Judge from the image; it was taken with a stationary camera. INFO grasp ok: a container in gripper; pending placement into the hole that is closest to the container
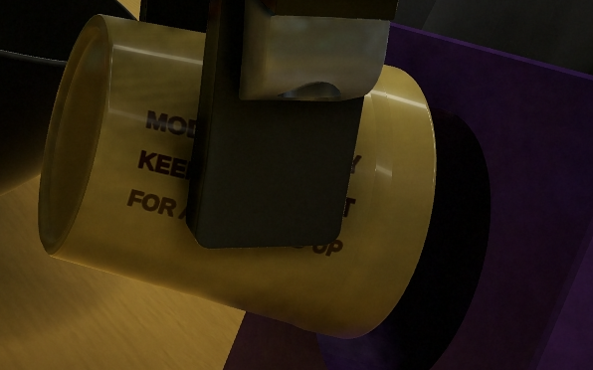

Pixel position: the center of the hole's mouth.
x=393, y=249

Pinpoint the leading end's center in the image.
x=362, y=200

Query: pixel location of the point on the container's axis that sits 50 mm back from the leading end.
x=81, y=144

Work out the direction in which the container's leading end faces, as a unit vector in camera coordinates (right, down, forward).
[0.91, 0.20, 0.37]

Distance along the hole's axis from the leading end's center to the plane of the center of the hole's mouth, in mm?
5.3 mm

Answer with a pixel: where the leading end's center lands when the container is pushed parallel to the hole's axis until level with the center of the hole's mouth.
x=387, y=209

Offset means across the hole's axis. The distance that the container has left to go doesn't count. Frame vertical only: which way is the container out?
Toward the top

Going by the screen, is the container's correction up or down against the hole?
The correction is down on the screen.

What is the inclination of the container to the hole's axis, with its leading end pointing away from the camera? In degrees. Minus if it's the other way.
-3

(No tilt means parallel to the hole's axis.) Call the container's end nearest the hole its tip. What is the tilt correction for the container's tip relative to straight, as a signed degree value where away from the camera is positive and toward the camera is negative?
+3°

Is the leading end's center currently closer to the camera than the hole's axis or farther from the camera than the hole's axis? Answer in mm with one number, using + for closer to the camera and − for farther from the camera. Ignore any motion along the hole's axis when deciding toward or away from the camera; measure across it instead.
-5.3

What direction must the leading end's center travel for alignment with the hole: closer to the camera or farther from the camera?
Closer

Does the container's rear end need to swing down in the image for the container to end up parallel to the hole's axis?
No

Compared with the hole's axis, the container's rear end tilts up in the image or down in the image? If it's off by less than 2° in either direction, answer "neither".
Down
